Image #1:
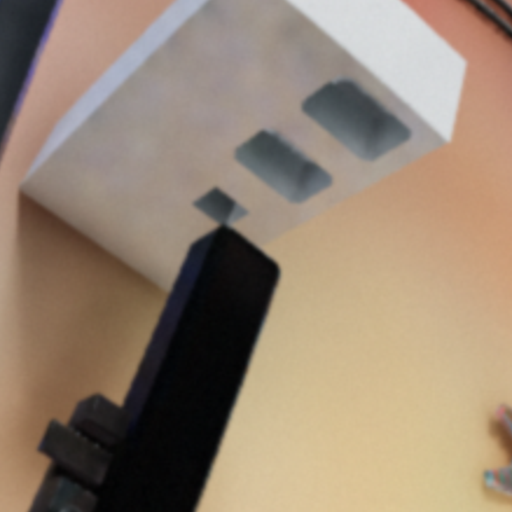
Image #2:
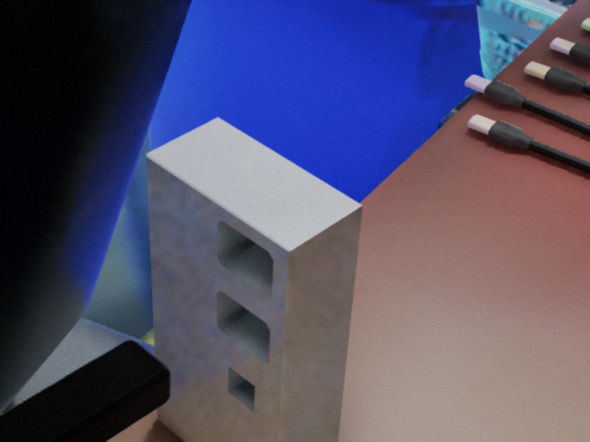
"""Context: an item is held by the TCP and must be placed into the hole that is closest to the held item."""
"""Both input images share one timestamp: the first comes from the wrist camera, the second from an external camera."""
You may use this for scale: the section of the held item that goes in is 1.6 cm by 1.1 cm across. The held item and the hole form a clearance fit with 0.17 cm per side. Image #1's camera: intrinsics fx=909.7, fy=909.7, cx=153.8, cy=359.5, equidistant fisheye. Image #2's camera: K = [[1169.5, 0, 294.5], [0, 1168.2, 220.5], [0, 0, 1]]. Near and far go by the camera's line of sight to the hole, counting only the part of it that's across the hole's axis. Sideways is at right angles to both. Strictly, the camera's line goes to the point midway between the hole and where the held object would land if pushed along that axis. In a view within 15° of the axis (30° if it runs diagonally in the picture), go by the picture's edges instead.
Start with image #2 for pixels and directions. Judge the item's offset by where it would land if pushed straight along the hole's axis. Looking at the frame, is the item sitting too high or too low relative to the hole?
Too high
